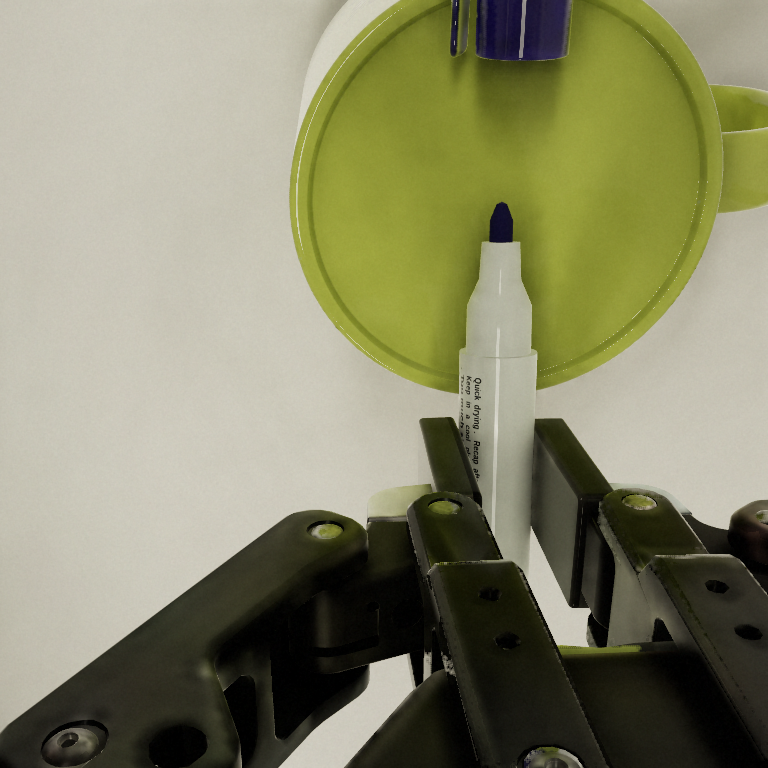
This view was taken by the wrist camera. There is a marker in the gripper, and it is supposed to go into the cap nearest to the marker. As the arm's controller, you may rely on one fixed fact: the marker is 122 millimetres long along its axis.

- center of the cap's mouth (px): (521, 55)
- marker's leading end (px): (501, 201)
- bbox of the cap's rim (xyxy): [482, 50, 561, 60]
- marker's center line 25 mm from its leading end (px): (498, 333)
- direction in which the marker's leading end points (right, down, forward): [-0.01, -0.98, -0.22]
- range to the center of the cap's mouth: 15.3 cm
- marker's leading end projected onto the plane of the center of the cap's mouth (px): (509, 52)
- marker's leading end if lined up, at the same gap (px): (512, 207)
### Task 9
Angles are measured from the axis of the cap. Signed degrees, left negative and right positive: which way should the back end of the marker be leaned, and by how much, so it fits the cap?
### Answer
-2°
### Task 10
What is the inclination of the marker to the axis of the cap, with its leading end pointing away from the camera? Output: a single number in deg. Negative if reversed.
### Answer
15
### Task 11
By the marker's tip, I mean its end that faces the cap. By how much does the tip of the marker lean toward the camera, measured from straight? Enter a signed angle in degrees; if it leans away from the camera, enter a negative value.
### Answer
-15°
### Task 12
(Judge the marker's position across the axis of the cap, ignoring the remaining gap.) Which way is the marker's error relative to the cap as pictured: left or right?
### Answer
Left
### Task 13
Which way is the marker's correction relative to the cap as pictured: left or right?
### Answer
Right
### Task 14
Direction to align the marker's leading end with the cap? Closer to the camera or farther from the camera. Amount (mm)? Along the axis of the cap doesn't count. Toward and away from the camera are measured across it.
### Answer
3.9 mm closer
